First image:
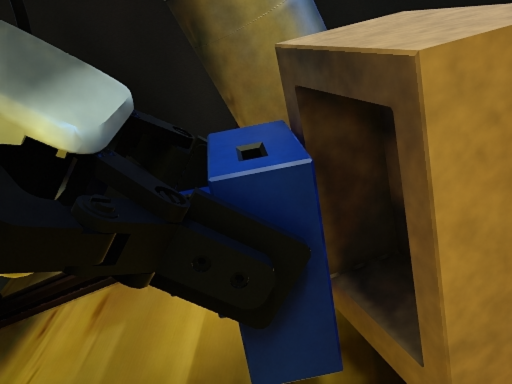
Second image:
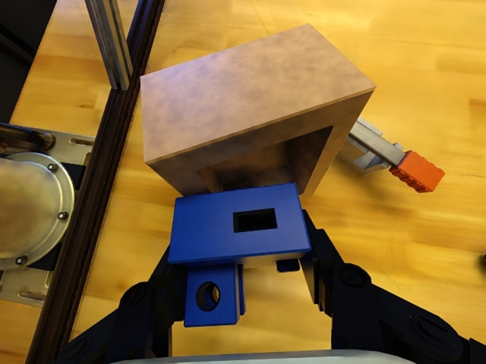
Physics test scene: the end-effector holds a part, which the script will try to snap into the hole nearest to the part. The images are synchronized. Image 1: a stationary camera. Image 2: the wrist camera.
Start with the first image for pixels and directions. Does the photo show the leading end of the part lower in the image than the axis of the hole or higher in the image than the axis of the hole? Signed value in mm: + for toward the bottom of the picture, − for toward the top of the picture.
2.4
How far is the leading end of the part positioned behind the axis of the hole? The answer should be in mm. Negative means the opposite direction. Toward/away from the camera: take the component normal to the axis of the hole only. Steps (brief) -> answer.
The first image: leading end at [311, 235], hole at [353, 214]
The second image: leading end at [244, 213], hole at [266, 185]
Let g be the gap along the axis, d the offset away from the first image's camera, and s the offset downward in the first image
s ≈ 2.4 mm
In the first image it looks 17.3 mm out along the axis: 0.93 g + 0.38 d = 17.3
In the second image it looks -21.6 mm across the axis (right is positive): -0.95 d + 0.32 s = -21.6
Solving: g = 9.0 mm, d = 23.5 mm
So: 23.5
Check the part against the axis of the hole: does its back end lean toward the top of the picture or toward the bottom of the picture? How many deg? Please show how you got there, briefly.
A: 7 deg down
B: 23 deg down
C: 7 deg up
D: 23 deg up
Leading end at [311, 235]
10 mm back along its center line: [285, 240]
If it were straight, that would be at [287, 243]
The difference has a component of 3.6 px toward the top of the picture
At about 2.69 px/mm, that's 3.6 / 2.69 = 1.3 mm
Its back end leans asin(1.3 / 10) = 7° that way, so its leading end points toward the bottom of the picture
So: C
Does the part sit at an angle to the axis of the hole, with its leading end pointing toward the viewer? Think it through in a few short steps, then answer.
If it were straight, the part would be seen about 73° from end-on
It's seen about 83° from end-on
Its back end leans 83 - 73 = 10° away from the viewer, so its leading end points toward the viewer
So: Yes
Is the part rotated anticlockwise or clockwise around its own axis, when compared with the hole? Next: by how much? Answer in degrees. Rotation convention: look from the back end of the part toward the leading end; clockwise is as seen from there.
1 deg anticlockwise
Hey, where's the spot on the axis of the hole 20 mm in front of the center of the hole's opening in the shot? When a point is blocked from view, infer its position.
[299, 232]
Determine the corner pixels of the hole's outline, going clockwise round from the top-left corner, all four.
[294, 84], [392, 107], [424, 369], [329, 277]
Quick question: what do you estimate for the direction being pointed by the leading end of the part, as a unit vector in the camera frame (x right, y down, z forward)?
[0.98, -0.19, 0.03]
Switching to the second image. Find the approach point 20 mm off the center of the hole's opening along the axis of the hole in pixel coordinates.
[277, 213]
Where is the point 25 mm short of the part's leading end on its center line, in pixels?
[246, 252]
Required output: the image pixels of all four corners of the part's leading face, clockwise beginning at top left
[174, 196], [295, 181], [285, 224], [216, 231]
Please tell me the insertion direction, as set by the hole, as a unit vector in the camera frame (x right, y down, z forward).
[-0.29, -0.84, 0.46]
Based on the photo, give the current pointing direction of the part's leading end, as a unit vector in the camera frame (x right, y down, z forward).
[-0.07, -0.87, 0.49]
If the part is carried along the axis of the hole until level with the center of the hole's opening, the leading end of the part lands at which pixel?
[240, 202]
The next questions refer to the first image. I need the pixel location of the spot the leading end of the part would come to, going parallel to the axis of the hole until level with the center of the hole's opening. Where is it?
[333, 228]
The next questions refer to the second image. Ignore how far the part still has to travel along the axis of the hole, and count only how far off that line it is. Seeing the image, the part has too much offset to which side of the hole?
The left
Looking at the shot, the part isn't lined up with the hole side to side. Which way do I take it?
Right
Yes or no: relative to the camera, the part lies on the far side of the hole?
Yes
